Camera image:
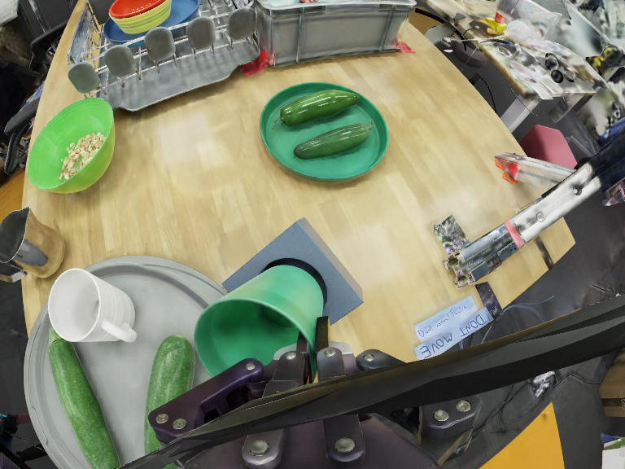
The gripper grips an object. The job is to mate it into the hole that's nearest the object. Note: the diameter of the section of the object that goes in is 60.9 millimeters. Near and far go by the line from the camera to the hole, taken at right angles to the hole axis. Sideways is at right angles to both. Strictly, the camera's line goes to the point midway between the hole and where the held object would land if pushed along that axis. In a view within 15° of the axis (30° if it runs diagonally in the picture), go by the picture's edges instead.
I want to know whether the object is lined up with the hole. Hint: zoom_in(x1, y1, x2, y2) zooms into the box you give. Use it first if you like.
zoom_in(180, 220, 370, 410)
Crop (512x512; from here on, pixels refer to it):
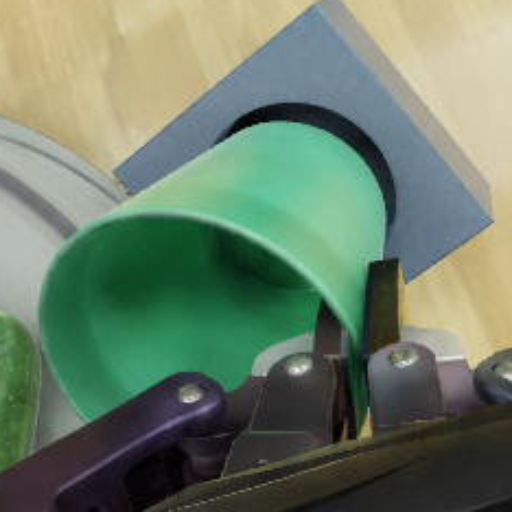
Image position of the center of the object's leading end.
(291, 210)
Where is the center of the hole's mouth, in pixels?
(296, 200)
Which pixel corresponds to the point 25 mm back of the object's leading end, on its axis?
(268, 247)
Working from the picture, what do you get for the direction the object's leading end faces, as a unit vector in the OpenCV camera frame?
[0.17, -0.20, 0.96]
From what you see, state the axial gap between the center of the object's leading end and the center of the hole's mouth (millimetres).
7.8
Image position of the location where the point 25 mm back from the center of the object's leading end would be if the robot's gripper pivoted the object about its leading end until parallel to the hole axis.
(273, 241)
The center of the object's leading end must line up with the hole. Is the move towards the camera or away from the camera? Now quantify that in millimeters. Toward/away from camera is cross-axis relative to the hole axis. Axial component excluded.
0.4 mm towards
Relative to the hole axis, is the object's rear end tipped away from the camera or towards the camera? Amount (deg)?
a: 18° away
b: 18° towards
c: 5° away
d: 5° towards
c
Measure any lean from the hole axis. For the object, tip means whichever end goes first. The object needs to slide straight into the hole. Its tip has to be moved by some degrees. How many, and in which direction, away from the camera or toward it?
5 degrees, away from the camera.
